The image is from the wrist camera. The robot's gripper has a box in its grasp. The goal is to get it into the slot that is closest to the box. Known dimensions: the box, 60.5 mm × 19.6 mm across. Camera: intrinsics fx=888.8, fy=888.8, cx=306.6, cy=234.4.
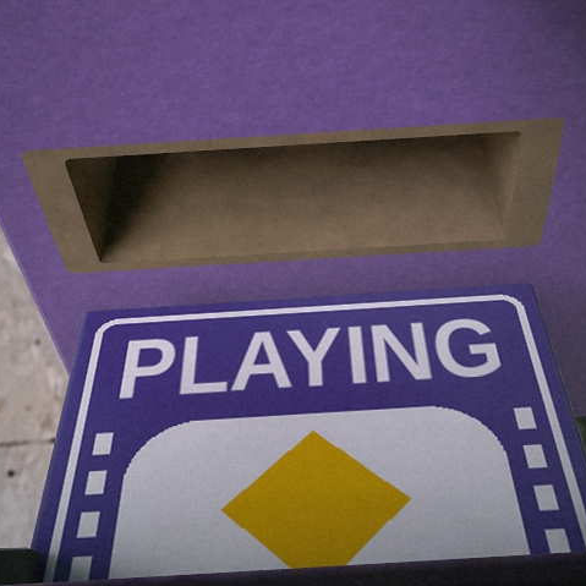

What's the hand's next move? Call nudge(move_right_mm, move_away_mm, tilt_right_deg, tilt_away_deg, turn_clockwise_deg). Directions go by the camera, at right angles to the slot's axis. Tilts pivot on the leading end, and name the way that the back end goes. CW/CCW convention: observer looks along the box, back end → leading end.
nudge(-1.3, -11.0, 0, 7, 0)
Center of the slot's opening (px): [297, 201]
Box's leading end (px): [311, 343]
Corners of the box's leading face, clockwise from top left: [83, 308], [532, 279], [519, 376], [113, 401]
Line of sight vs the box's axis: 47°
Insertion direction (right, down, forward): [-0.03, -0.74, 0.68]
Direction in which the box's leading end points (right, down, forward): [-0.03, -0.65, 0.76]
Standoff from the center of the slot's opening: 17.4 mm
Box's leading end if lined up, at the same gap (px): [299, 295]
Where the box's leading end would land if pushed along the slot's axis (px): [307, 251]
